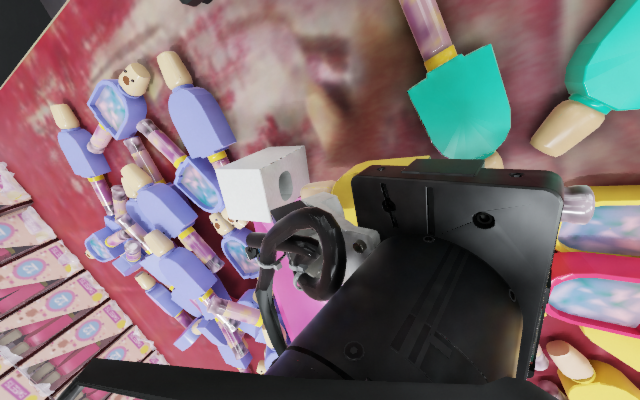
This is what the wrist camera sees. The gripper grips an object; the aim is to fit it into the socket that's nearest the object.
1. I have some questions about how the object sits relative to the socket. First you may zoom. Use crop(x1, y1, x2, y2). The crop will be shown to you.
crop(250, 140, 360, 250)
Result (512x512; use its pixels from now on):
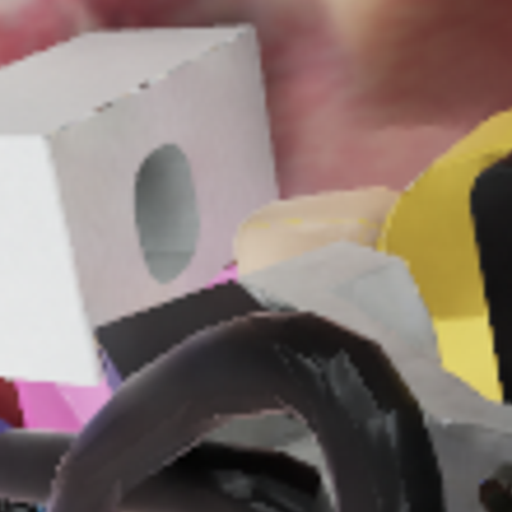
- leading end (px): (258, 255)
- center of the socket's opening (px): (167, 213)
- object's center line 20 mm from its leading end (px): (338, 258)
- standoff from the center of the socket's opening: 17.7 mm
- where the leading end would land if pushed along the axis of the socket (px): (183, 252)
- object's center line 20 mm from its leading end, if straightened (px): (348, 259)
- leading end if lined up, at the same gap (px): (244, 215)
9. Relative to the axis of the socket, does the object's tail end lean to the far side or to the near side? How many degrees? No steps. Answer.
12.2° to the near side
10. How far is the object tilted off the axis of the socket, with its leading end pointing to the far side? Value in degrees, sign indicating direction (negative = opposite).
12.2
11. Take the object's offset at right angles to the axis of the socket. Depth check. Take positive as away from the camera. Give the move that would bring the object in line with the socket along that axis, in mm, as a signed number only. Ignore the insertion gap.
-6.9
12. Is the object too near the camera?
No
